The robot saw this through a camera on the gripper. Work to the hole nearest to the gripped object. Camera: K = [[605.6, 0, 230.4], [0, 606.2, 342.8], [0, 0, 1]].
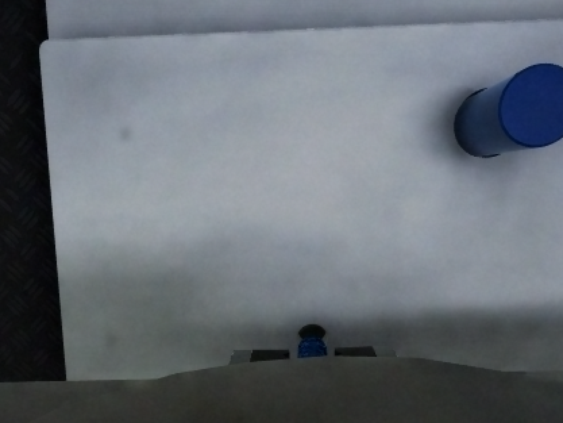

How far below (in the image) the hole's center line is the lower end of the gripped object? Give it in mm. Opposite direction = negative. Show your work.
Leading end at (312, 349), hole at (312, 339)
Gap along the axis ≈ 3.8 mm
Pushed straight in, it lands at (312, 345)
Its miss has a component of 6.1 px toward the bottom of the picture
Scale that way ≈ 3.31 px/mm
Offset = 6.1 / 3.31 = 1.8 mm
Answer: 1.8
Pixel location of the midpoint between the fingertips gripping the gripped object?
(312, 374)
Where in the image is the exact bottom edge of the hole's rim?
(311, 354)
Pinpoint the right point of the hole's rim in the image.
(327, 339)
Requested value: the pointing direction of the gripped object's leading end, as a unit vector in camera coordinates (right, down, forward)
[0.11, -0.43, 0.90]
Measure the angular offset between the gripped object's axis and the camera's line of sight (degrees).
26 degrees
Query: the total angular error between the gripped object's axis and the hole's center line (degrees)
11 degrees
